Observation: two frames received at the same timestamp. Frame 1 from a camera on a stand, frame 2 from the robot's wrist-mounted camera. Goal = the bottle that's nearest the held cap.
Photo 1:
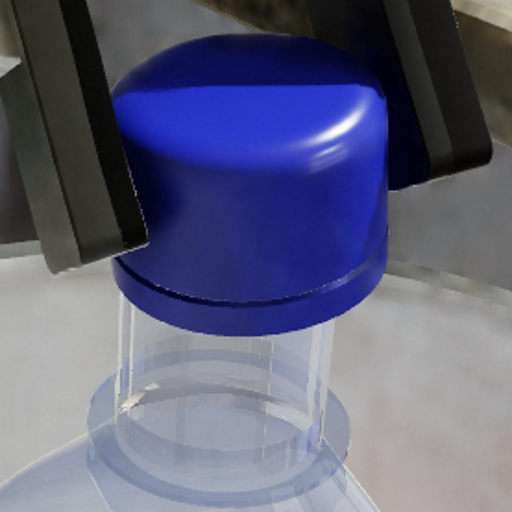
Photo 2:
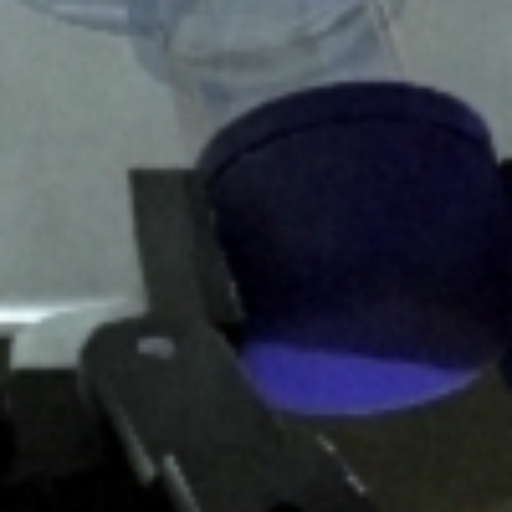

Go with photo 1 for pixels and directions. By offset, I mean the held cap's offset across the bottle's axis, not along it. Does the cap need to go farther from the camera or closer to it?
Closer to the camera, by 1.5 mm.

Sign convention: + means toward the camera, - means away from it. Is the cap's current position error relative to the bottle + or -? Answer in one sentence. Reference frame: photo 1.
The error is -.

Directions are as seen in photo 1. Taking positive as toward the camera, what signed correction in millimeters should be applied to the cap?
+1.5 mm

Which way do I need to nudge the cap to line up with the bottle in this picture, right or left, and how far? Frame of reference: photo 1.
Left, 2.1 mm

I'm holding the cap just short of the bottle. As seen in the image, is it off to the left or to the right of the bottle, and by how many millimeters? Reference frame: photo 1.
To the right, 2.1 mm

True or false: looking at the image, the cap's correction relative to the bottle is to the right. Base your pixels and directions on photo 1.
False

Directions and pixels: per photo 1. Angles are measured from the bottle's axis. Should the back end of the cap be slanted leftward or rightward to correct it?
It should be slanted rightward.

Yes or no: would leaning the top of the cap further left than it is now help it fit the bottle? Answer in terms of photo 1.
no

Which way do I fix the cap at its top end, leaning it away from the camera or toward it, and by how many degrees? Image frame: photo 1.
Away from the camera, 5°

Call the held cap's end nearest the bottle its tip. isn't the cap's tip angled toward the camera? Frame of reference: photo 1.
no

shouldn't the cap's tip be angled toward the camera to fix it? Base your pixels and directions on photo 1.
yes
